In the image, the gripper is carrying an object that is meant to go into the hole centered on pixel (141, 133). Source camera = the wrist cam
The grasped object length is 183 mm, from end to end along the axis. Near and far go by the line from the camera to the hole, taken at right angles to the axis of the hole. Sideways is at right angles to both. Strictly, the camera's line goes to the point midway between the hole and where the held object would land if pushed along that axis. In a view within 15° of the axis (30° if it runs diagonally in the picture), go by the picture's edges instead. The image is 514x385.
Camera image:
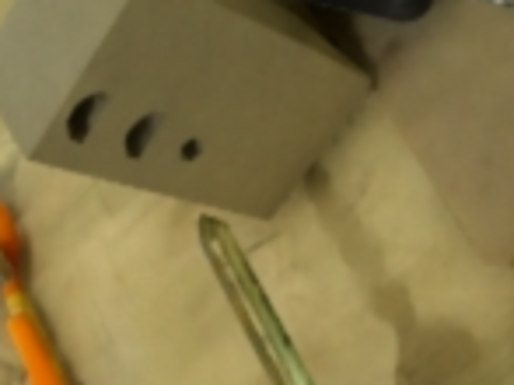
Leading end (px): (199, 214)
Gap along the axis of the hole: 27 mm
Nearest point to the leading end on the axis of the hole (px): (190, 196)
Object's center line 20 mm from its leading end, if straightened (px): (240, 266)
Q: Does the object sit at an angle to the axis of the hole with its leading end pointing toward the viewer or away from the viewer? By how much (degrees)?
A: 5° toward
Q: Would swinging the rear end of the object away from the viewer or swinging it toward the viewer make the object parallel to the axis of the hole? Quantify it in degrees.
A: 5° toward
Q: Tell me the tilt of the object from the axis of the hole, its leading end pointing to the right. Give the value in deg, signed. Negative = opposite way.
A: 8
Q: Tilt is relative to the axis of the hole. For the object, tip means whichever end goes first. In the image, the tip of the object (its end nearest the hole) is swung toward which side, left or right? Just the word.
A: right
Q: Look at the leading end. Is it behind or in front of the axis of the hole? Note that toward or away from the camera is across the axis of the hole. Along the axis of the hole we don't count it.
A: Behind
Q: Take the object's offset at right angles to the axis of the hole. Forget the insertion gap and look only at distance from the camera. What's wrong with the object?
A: Too far from the camera.
